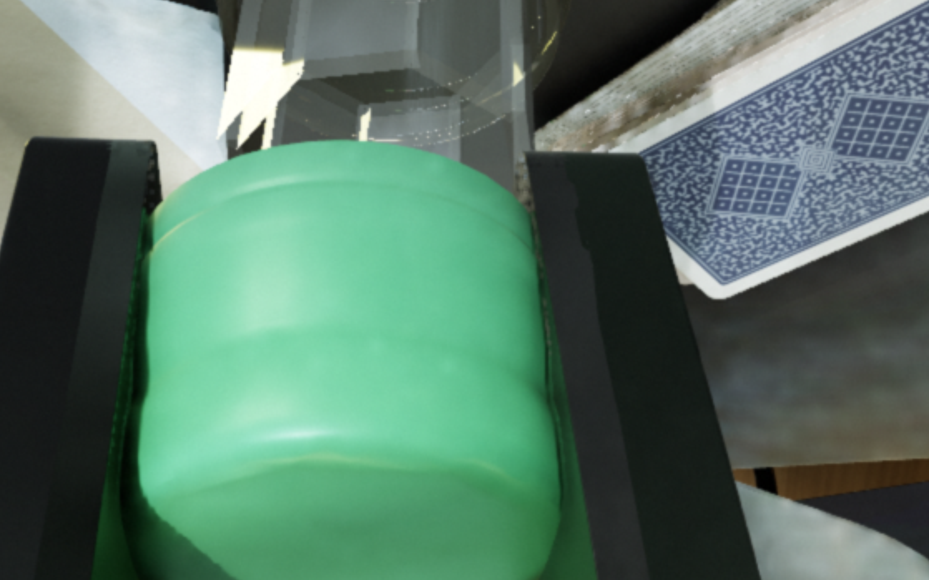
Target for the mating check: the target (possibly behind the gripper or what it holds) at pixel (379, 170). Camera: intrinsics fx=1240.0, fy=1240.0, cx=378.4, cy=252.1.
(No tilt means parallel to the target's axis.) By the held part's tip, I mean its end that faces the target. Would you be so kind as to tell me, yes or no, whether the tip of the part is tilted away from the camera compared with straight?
No
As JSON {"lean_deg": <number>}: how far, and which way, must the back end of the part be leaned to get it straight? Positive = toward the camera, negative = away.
{"lean_deg": 3}
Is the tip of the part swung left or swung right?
It's swung left.
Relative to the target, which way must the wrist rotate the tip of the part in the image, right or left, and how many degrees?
Right, 4 degrees
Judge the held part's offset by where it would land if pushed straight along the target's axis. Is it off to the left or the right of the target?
left
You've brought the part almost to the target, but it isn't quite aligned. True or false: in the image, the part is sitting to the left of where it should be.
True
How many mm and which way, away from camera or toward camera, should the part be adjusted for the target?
3.5 mm toward the camera.
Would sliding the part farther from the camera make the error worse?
Yes
